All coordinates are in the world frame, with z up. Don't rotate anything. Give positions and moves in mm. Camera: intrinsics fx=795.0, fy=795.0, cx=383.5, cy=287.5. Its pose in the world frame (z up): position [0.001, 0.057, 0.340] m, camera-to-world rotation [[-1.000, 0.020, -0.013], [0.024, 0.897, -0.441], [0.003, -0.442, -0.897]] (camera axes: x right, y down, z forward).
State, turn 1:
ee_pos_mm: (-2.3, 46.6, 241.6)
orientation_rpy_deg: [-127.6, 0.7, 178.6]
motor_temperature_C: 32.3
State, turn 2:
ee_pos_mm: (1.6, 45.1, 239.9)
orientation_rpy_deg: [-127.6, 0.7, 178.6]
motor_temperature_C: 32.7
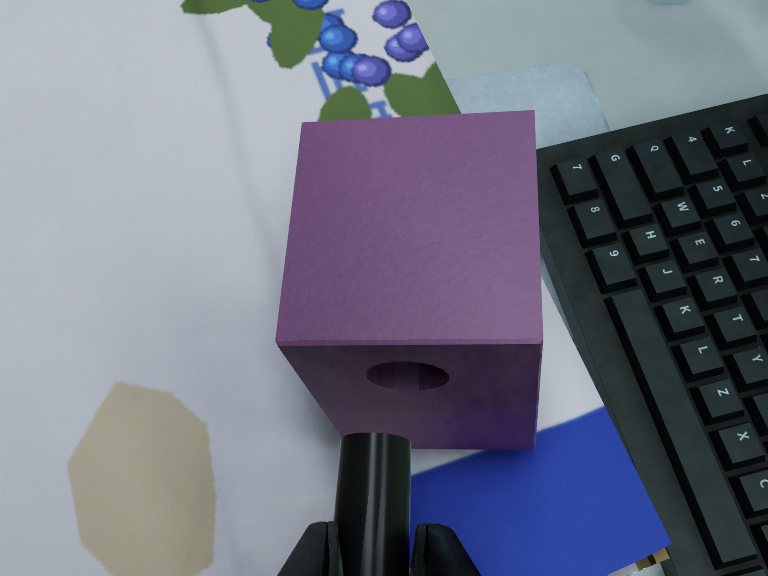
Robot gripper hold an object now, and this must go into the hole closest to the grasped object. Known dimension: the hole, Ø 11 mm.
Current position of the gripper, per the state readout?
(1.6, 45.1, 239.9)
